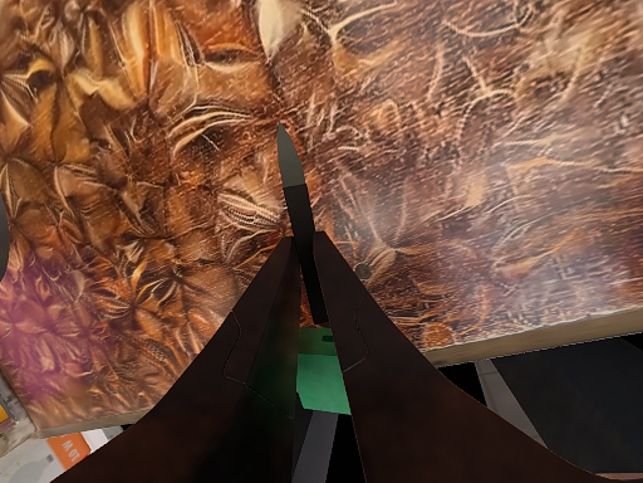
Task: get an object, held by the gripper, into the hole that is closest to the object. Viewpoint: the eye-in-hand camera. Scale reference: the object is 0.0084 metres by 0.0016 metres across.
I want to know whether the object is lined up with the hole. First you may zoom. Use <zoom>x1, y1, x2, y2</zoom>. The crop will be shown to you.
<zoom>260, 250, 390, 380</zoom>
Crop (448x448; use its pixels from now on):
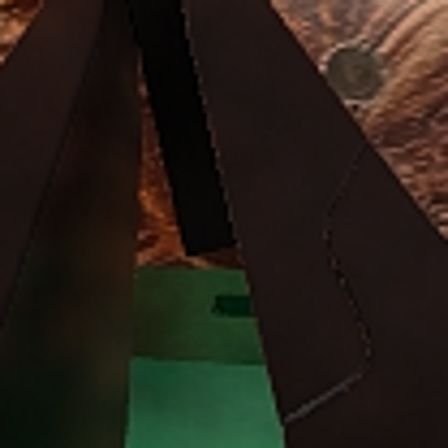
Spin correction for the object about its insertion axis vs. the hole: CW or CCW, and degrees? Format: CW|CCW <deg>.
CW 21
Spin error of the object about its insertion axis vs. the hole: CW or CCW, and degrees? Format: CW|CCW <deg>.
CCW 21
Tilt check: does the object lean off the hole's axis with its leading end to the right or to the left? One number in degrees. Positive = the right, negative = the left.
-2
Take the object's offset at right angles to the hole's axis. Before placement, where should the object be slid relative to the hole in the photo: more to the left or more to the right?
It should be slid more to the right.
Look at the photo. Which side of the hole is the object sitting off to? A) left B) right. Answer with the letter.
A
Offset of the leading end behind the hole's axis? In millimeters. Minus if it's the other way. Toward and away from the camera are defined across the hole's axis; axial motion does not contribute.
0
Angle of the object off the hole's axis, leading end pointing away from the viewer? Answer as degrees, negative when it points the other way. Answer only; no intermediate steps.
0
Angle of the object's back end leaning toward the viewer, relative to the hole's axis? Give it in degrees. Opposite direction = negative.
0
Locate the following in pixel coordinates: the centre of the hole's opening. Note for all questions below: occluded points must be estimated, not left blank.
(250, 305)
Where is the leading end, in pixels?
(216, 248)
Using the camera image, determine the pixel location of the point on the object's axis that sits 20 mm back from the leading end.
(189, 116)
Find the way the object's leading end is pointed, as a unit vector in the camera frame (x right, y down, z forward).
[0.16, 0.91, 0.38]
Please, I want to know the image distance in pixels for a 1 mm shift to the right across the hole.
7.5
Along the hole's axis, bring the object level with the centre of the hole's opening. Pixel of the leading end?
(231, 308)
